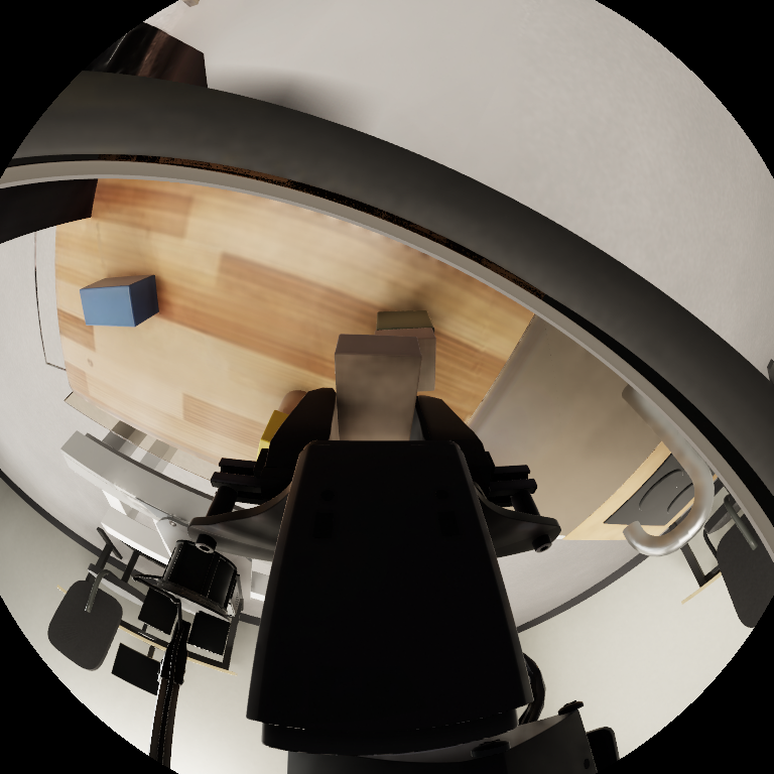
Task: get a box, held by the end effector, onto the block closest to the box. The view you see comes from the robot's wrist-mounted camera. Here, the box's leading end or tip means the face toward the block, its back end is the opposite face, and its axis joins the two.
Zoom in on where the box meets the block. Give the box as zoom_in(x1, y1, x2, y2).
zoom_in(240, 250, 480, 490)
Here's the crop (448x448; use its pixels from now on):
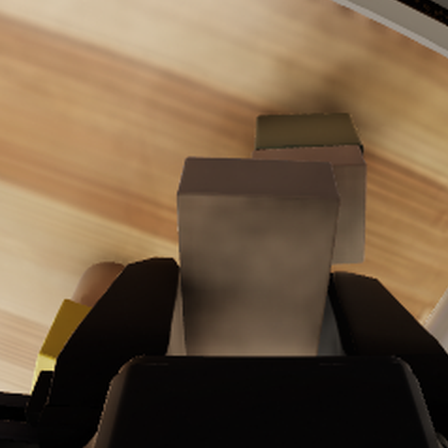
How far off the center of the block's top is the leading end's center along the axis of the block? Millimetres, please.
25.2 mm
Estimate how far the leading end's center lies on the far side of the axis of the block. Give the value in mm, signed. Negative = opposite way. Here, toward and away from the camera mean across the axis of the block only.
0.4
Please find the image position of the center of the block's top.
x=310, y=219
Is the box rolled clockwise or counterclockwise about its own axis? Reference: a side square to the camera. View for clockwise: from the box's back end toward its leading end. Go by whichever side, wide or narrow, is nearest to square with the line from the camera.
clockwise
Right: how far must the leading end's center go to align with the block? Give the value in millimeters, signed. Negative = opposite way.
14.5
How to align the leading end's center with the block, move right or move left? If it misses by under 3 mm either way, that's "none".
right
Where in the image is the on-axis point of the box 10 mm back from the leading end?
x=252, y=308
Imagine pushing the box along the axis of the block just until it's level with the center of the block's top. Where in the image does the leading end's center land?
x=254, y=223
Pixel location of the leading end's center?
x=253, y=278
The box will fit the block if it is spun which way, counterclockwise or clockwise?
counterclockwise
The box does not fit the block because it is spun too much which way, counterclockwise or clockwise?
clockwise
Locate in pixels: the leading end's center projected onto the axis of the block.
x=318, y=273
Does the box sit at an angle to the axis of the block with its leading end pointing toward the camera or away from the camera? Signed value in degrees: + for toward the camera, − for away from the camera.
5
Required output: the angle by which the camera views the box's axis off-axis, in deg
39°
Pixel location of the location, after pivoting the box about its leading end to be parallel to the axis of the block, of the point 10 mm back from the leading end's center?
x=252, y=305
